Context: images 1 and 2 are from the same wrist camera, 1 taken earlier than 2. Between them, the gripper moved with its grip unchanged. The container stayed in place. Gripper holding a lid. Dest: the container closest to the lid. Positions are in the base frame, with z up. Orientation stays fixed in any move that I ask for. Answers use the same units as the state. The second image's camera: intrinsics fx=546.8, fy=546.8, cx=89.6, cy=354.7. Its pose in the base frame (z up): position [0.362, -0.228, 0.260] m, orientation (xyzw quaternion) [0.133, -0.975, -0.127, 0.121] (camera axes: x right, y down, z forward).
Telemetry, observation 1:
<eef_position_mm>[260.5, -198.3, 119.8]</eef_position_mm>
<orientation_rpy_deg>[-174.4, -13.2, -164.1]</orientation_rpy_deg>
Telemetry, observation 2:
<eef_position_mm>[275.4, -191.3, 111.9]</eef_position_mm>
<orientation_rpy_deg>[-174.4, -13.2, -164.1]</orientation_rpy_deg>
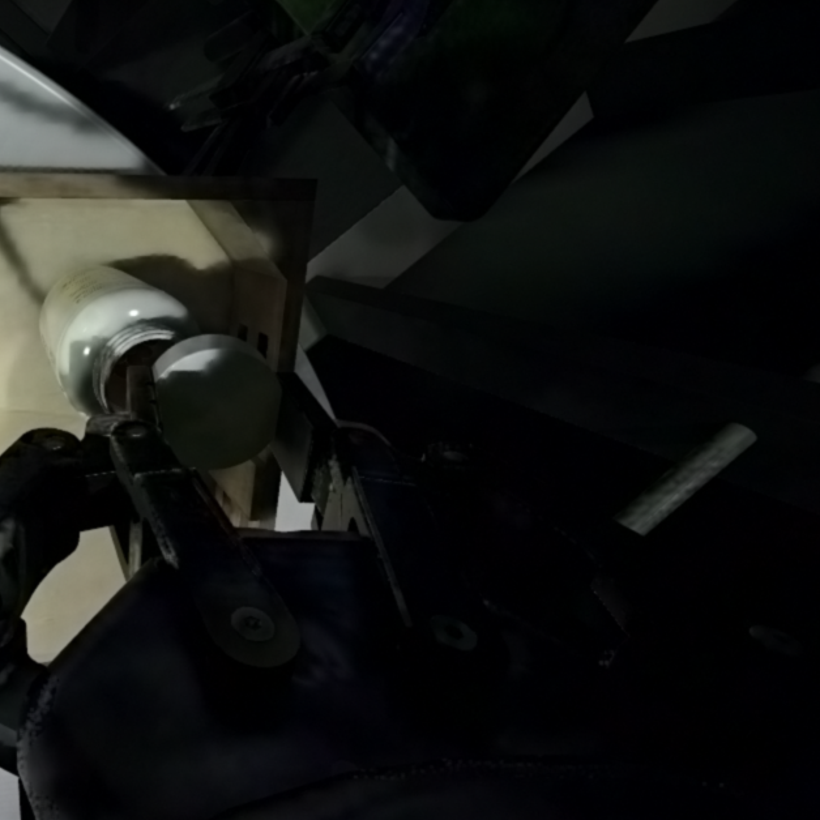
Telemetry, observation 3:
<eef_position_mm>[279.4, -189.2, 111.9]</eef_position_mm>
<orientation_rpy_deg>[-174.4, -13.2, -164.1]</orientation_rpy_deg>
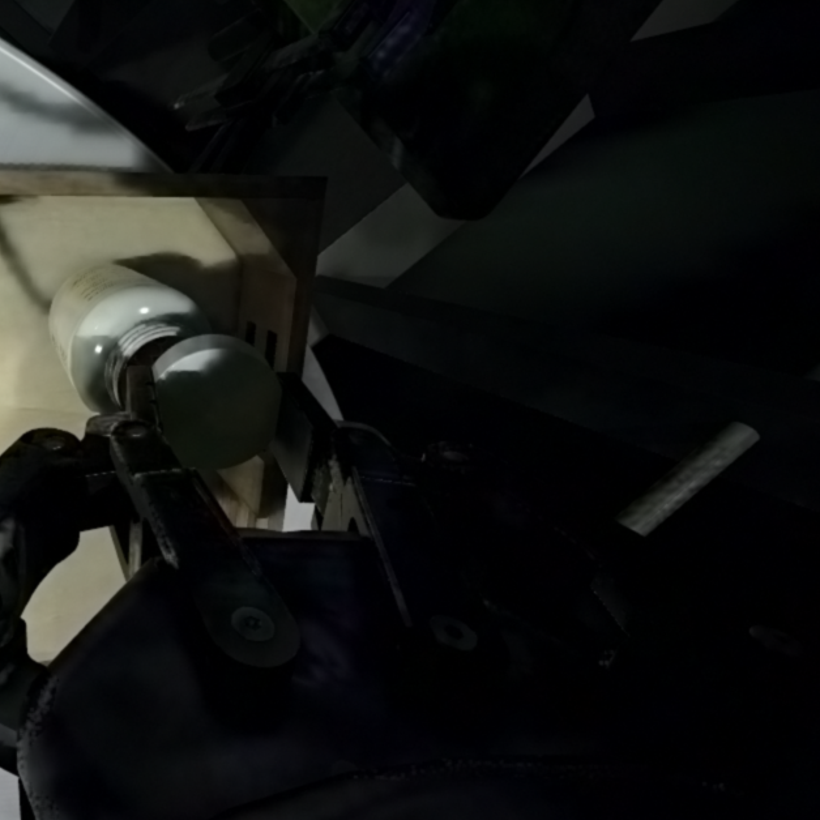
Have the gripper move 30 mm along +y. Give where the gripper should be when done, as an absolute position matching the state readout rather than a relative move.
[279.4, -159.2, 111.9]
